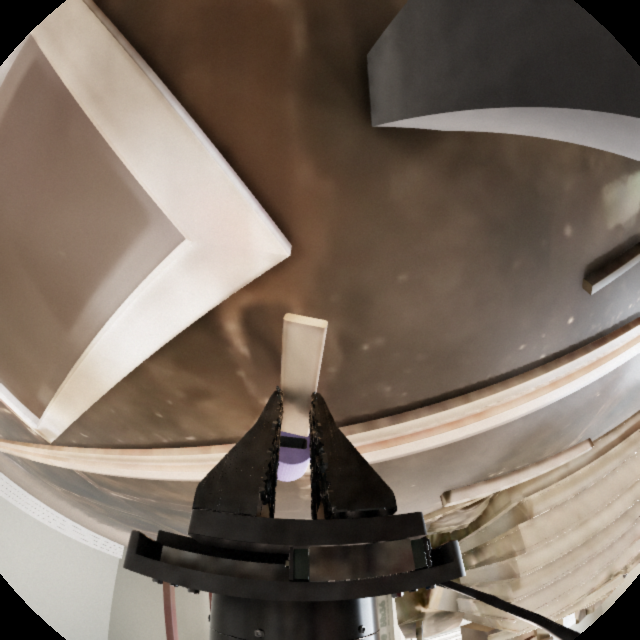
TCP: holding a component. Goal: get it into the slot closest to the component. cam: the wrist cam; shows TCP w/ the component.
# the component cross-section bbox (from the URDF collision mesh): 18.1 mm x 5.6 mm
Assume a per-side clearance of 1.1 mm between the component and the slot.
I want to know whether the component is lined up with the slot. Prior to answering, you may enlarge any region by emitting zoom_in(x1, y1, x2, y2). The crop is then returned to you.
zoom_in(220, 370, 350, 500)
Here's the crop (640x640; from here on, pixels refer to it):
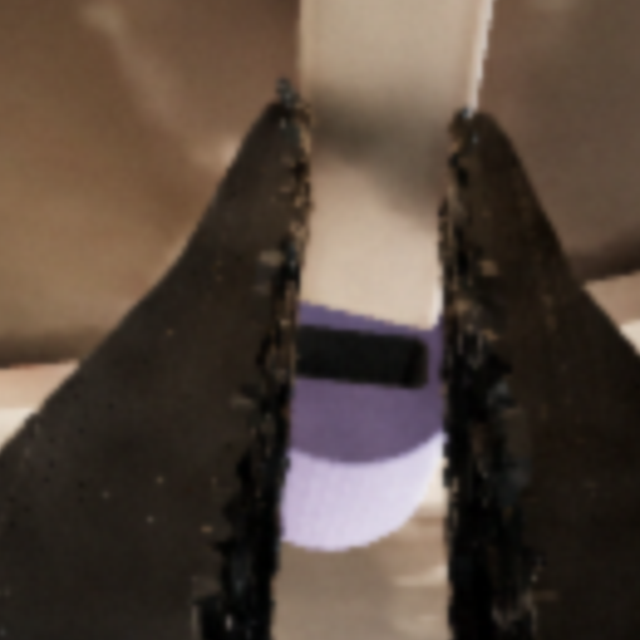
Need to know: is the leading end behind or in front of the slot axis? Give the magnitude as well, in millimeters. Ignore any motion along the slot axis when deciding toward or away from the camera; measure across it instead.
In front, 2.8 mm
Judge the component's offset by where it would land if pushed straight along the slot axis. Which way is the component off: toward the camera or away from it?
Toward the camera, 2.8 mm.
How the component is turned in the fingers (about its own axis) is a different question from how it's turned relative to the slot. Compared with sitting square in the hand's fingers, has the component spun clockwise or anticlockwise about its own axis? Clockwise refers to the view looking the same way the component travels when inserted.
Clockwise
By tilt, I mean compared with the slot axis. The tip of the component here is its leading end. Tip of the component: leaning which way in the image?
Right
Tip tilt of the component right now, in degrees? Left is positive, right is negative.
-5°
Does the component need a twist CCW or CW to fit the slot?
It needs an 11° twist CCW.
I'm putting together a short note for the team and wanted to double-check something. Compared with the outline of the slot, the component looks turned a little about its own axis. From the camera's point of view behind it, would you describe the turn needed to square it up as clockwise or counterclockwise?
Counterclockwise
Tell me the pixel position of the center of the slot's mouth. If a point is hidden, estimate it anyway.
[348, 355]
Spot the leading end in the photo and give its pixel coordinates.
[367, 296]
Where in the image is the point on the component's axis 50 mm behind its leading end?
[394, 15]
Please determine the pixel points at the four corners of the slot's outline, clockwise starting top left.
[275, 322], [422, 339], [422, 388], [270, 372]
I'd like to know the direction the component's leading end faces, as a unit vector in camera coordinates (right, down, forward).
[-0.12, 0.82, 0.56]
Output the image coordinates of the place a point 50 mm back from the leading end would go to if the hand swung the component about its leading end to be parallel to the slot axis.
[439, 28]
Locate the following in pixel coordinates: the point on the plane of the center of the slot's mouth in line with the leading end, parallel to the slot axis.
[347, 373]
